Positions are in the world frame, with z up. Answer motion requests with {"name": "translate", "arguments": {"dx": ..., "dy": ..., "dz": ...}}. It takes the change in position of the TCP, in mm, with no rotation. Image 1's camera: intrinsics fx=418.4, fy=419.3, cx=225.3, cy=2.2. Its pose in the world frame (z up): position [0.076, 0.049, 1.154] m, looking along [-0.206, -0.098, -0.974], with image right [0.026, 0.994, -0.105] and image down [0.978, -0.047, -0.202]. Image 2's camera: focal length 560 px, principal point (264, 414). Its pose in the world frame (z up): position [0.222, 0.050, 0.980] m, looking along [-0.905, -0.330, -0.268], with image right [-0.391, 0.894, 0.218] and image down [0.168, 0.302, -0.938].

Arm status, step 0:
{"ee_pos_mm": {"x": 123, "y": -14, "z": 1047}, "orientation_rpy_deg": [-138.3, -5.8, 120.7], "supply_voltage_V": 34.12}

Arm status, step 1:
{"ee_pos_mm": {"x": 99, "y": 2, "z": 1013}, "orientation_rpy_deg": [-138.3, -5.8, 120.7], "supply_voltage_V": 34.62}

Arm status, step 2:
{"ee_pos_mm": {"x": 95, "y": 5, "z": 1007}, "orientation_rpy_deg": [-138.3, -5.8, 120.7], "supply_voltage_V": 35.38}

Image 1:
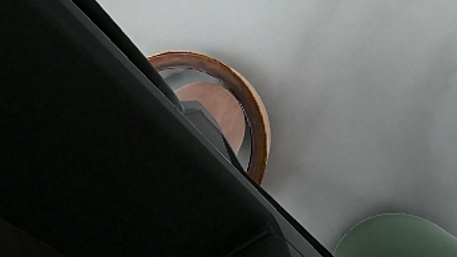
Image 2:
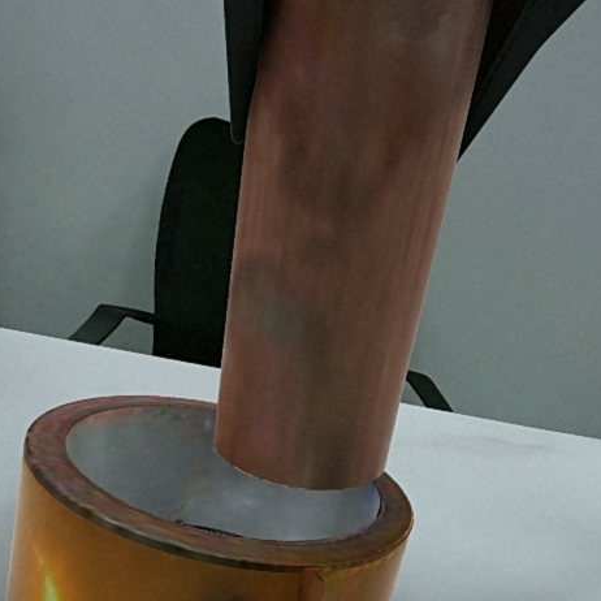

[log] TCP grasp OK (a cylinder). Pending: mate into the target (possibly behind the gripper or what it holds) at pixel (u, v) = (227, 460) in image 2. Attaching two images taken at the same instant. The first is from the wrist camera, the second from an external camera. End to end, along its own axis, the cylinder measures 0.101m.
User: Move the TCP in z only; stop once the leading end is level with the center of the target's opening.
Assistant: {"name": "translate", "arguments": {"dx": 0, "dy": 0, "dz": -6}}
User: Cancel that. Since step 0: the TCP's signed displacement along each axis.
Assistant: {"x": -28, "y": 19, "z": -40}
